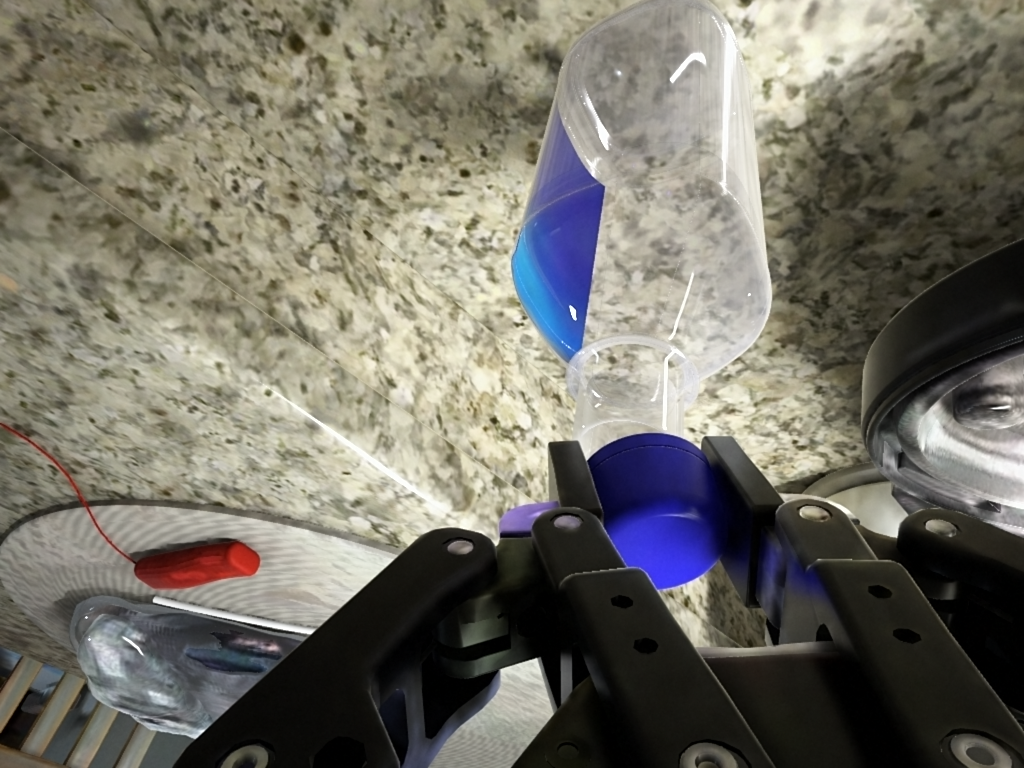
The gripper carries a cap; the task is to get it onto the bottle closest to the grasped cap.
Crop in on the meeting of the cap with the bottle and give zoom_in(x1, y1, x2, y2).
zoom_in(510, 380, 750, 620)
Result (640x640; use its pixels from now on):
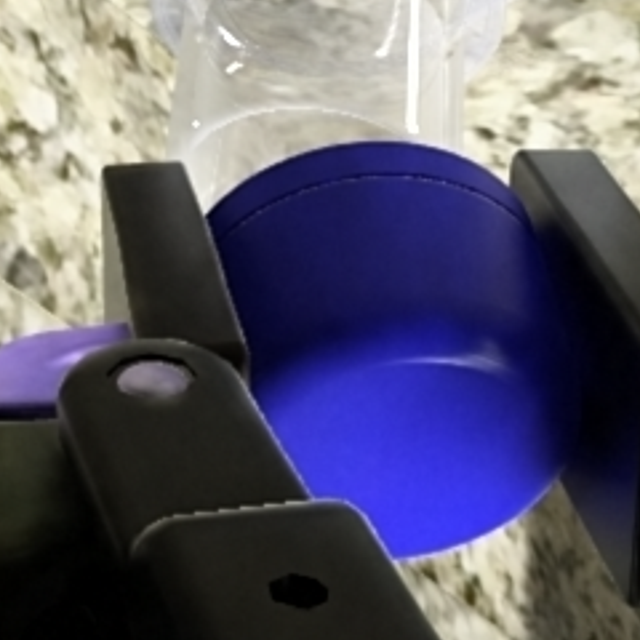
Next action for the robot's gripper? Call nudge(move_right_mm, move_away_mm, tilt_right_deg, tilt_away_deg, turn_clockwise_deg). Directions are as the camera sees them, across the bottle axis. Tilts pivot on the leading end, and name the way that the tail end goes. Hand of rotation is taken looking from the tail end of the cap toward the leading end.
nudge(-4.2, -2.6, -12, 10, 0)
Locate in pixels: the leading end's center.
x=354, y=272
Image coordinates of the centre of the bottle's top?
x=310, y=190
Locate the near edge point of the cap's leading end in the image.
x=358, y=138
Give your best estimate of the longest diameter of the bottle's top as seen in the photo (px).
297 px
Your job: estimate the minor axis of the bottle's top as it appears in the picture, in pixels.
176 px
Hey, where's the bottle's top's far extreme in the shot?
x=305, y=276
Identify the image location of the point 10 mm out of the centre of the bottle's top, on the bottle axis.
x=302, y=288
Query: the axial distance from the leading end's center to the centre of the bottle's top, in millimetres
6.2 mm
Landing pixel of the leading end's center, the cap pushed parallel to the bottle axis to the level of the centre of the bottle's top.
x=358, y=212
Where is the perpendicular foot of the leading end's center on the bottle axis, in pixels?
x=305, y=250
